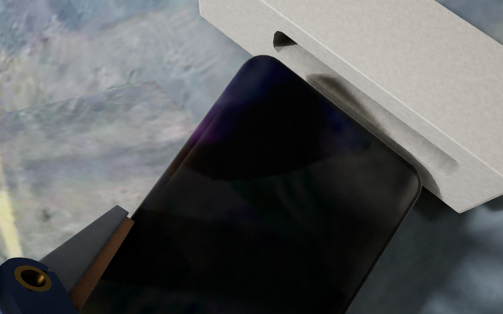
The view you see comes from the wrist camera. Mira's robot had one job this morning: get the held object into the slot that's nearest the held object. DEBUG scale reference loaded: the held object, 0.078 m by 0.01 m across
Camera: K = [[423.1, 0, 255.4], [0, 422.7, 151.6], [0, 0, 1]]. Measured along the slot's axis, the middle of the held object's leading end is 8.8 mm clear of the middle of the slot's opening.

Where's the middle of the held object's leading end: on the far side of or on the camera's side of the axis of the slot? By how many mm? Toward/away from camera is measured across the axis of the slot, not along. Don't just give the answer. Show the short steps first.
Leading end at (344,114), slot at (359,102)
Gap along the axis ≈ 8.8 mm
Pushed straight in, it lands at (359,97)
Its miss has a component of 3.4 px towards the camera
Scale that way ≈ 1.53 px/mm
Offset = 3.4 / 1.53 = 2.2 mm
Answer: camera's side, 2.2 mm
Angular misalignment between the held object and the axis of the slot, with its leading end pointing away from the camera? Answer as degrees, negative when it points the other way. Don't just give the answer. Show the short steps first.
If it were straight, the held object would be seen about 60° from end-on
It's seen about 71° from end-on
Its back end leans 71 - 60 = 11° away from the camera, so its leading end points towards the camera
Answer: -11
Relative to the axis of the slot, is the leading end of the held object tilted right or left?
left
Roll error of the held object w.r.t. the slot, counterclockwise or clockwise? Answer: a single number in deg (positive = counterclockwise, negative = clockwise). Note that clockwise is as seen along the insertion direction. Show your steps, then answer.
Across its leading end, its midline runs from (266,52) to (417,171)
Matched to the slot, that would run from (263,63) to (433,168)
So it's rolled about 19° clockwise
Answer: -19
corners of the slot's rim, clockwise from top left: (275,27), (464,166), (444,178), (271,48)
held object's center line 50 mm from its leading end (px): (264,233)
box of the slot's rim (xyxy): [271, 27, 464, 178]
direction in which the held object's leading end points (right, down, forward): [0.57, -0.81, 0.14]
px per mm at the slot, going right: 2.8
